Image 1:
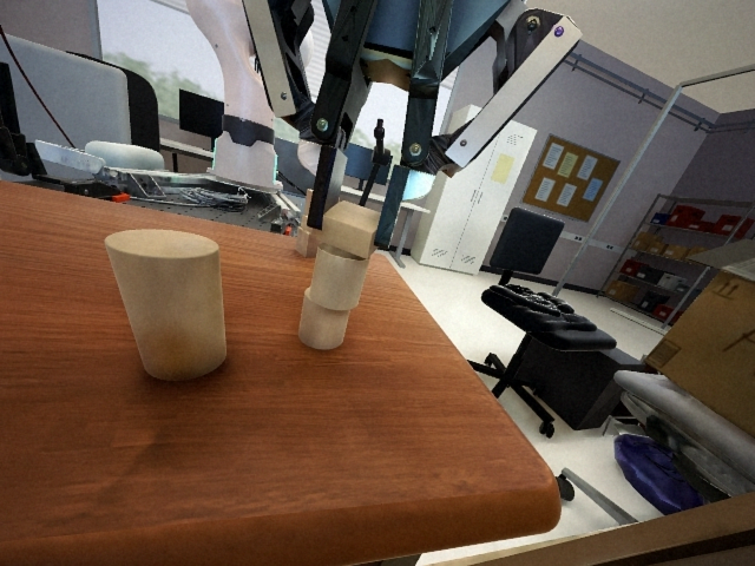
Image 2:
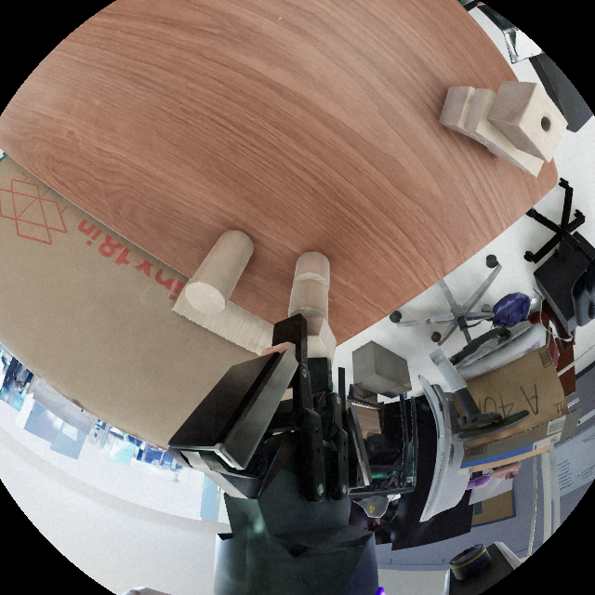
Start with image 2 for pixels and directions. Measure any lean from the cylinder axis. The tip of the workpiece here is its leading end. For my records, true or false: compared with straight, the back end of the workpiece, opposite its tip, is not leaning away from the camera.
False
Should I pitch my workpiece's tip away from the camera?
Yes.
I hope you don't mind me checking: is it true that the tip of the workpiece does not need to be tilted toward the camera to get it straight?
Yes
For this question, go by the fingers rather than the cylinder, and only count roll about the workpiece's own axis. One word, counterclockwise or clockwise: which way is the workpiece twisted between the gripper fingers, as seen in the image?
clockwise
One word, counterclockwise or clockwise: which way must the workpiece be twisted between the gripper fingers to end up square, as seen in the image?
counterclockwise
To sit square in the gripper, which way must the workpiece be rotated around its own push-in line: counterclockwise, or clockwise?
It must be rotated counterclockwise, by 10 degrees.
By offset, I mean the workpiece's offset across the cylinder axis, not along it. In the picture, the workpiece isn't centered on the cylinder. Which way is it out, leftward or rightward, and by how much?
Rightward, 3.3 mm
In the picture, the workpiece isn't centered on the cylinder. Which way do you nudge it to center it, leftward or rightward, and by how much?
Leftward, 3.3 mm
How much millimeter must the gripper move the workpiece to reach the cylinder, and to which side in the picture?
3.3 mm to the left
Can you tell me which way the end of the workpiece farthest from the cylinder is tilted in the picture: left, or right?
Left
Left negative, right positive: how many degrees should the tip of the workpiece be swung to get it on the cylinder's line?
-12°
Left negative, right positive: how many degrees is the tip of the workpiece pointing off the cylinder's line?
12°
